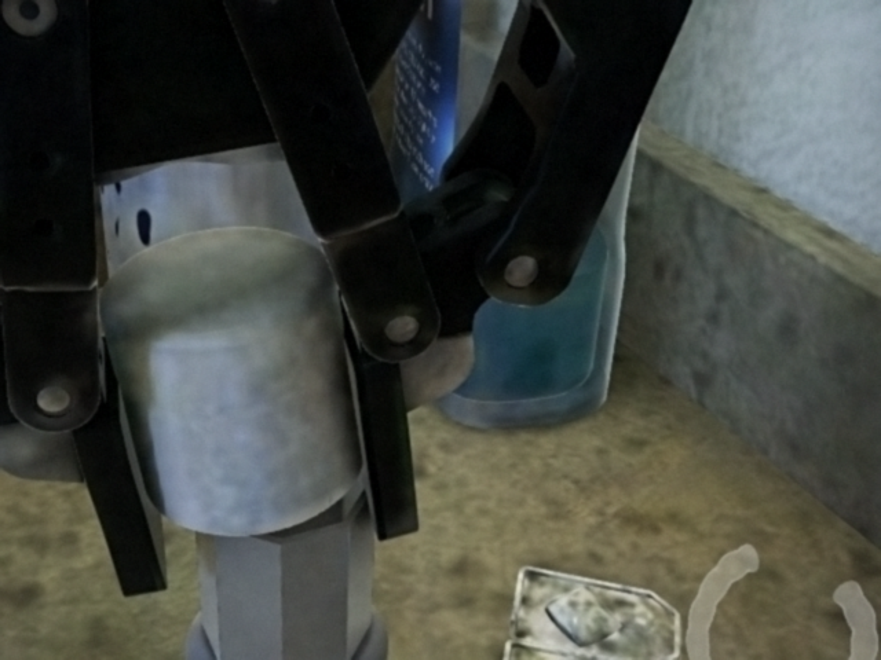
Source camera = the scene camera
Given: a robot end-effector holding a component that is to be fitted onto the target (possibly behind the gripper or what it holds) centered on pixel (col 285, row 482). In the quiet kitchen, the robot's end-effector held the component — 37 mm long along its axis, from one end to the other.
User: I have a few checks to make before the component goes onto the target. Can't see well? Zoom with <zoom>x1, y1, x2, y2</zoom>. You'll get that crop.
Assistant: <zoom>0, 140, 480, 620</zoom>
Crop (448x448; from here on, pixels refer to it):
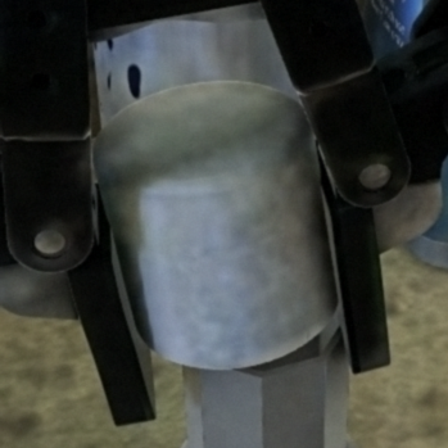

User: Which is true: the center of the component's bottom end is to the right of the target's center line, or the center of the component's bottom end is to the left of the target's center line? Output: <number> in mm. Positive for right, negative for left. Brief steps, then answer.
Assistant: Lower end at (239, 308), target at (266, 319)
Gap along the axis ≈ 4.6 mm
Pushed straight on, it lands at (240, 328)
Its miss has a component of 26.5 px left
Scale that way ≈ 5.72 px/mm
Offset = 26.5 / 5.72 = 4.6 mm
Answer: -4.6

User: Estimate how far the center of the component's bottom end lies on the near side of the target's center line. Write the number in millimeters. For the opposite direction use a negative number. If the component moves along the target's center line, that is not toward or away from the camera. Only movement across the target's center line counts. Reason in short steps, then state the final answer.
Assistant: Lower end at (239, 308), target at (266, 319)
Gap along the axis ≈ 4.6 mm
Pushed straight on, it lands at (240, 328)
Its miss has a component of 8.2 px to the near side
Scale that way ≈ 3.66 px/mm
Offset = 8.2 / 3.66 = 2.2 mm
Answer: 2.2

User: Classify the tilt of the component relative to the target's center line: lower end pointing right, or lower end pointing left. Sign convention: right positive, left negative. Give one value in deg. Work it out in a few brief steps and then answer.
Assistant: Lower end at (239, 308)
30 mm back along its center line: (211, 161)
If it were straight, that would be at (235, 161)
The difference has a component of 24.2 px left
At about 6.35 px/mm, that's 24.2 / 6.35 = 3.8 mm
Its upper end leans asin(3.8 / 30) = 7° that way, so its lower end points right
Answer: 7
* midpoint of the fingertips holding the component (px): (250, 360)
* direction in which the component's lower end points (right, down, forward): [0.07, 0.84, 0.54]
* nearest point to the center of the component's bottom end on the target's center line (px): (266, 299)
